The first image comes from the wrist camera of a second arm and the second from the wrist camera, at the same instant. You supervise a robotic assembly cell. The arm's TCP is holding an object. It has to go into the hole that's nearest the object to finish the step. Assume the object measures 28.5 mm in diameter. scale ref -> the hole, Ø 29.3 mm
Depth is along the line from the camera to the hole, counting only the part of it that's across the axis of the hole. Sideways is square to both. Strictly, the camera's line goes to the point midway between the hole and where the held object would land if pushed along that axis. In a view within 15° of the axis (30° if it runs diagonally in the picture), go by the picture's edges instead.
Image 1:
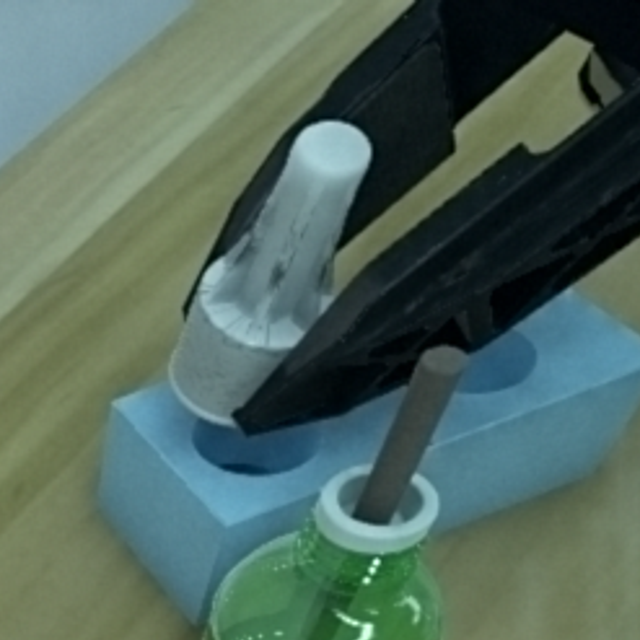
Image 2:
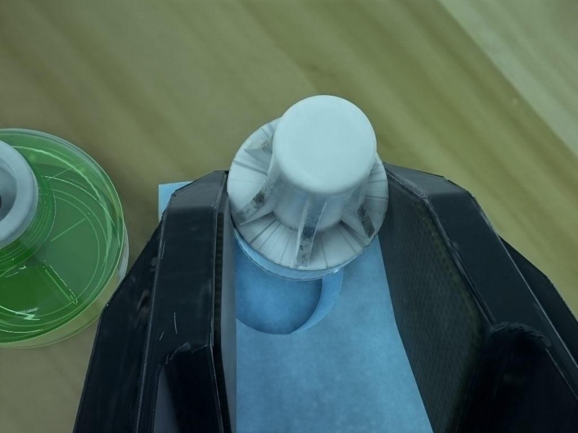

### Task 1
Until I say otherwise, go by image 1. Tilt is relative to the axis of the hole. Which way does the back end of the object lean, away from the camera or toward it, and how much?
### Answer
Toward the camera, 6 degrees.

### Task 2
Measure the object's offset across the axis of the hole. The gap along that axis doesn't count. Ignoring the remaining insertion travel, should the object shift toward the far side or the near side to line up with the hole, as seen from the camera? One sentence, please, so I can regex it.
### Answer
It should shift toward the far side.

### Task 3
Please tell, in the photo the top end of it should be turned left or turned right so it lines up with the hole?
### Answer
left

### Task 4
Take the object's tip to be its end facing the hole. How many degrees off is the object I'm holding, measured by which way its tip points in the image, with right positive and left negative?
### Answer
-9°
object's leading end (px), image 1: (232, 378)
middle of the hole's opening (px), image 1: (256, 434)
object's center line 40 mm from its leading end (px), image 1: (327, 162)
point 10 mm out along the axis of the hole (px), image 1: (270, 390)
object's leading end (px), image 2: (301, 209)
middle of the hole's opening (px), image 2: (279, 266)
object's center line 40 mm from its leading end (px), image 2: (323, 147)
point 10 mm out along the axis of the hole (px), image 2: (289, 257)
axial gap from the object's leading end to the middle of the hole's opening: 13.8 mm
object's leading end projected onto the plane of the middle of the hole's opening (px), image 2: (286, 226)
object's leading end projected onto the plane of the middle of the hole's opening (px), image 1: (216, 439)
